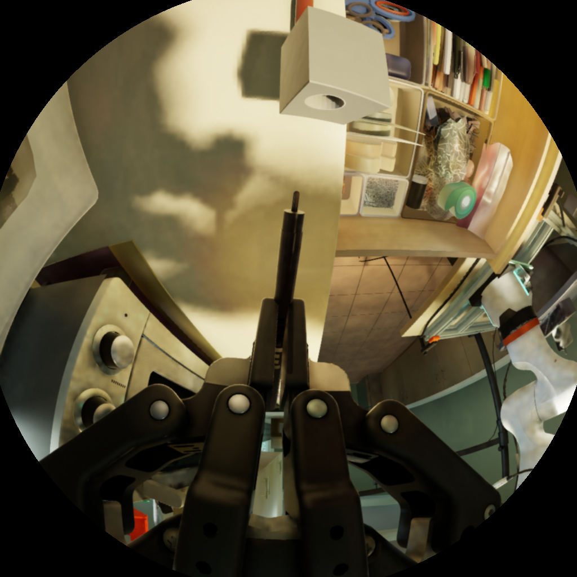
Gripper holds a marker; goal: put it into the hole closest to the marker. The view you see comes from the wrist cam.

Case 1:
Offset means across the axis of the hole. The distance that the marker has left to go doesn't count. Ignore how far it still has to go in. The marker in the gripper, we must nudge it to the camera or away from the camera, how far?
Away from the camera, 4.9 mm.

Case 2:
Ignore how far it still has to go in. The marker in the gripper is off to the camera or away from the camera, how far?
To the camera, 4.9 mm.

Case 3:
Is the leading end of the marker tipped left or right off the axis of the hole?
Right

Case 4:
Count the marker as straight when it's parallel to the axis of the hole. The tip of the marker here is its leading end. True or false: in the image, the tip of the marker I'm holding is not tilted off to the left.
True

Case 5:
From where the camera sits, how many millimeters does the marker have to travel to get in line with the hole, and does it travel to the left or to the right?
8.1 mm, to the right

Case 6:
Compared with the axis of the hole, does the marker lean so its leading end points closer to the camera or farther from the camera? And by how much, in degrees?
6° closer

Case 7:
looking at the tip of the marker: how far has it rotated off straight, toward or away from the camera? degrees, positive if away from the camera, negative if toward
-6°

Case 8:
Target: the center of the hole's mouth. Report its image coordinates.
[325, 102]

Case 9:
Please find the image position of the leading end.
[296, 190]

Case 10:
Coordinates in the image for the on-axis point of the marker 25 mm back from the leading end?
[287, 265]

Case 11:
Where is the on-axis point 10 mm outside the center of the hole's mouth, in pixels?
[325, 129]

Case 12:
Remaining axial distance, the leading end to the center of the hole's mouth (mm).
31.3 mm

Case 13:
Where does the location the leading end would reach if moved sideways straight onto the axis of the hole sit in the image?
[323, 192]

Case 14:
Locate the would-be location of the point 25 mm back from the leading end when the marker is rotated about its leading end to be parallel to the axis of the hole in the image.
[294, 269]

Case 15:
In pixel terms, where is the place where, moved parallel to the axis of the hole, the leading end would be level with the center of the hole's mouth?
[298, 95]

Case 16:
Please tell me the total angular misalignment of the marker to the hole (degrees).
8
